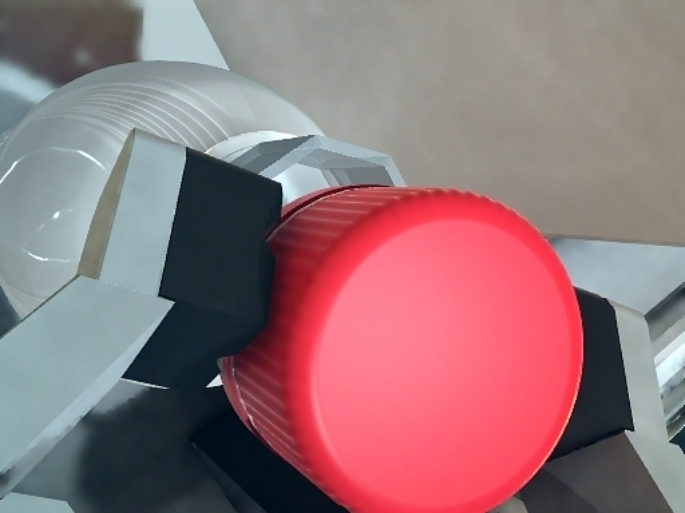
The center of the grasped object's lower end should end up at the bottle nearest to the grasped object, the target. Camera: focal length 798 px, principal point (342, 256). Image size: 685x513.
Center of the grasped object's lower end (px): (353, 327)
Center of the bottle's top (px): (334, 247)
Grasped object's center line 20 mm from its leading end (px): (444, 361)
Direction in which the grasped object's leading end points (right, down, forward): [-0.39, -0.07, 0.92]
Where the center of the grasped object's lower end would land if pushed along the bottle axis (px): (331, 320)
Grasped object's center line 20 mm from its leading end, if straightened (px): (458, 361)
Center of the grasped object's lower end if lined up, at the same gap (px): (356, 250)
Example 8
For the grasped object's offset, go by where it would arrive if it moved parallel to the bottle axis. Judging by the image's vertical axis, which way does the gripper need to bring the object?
Up
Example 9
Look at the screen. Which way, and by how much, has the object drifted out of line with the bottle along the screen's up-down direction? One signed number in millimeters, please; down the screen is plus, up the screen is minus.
+8 mm
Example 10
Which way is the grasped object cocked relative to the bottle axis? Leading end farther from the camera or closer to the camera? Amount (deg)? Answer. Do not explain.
Farther, 4°
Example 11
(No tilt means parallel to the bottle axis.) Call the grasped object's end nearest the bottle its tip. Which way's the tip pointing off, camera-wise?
Away from the camera.
